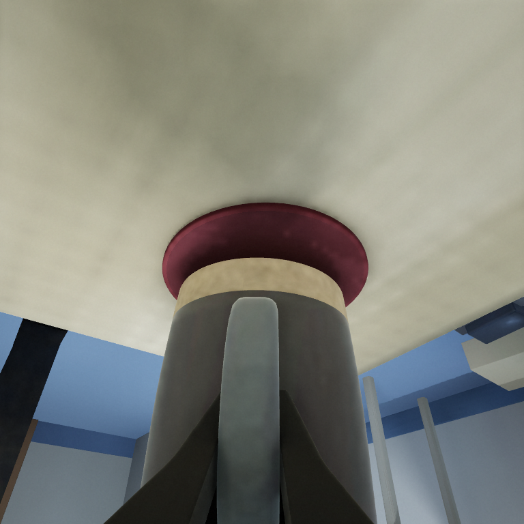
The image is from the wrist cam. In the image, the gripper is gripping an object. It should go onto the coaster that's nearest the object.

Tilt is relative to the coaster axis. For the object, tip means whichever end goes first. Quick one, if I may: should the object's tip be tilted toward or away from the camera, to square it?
Away

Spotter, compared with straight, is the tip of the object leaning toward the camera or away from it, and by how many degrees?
Toward the camera, 7.4°

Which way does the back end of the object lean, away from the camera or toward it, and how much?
Away from the camera, 7.4 degrees.

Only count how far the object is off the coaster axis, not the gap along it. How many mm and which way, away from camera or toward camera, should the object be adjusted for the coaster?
7.2 mm toward the camera.

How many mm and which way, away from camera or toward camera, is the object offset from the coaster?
7.2 mm away from the camera.

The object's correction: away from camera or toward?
Toward the camera.

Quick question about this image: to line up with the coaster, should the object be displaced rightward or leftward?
It should be displaced rightward.
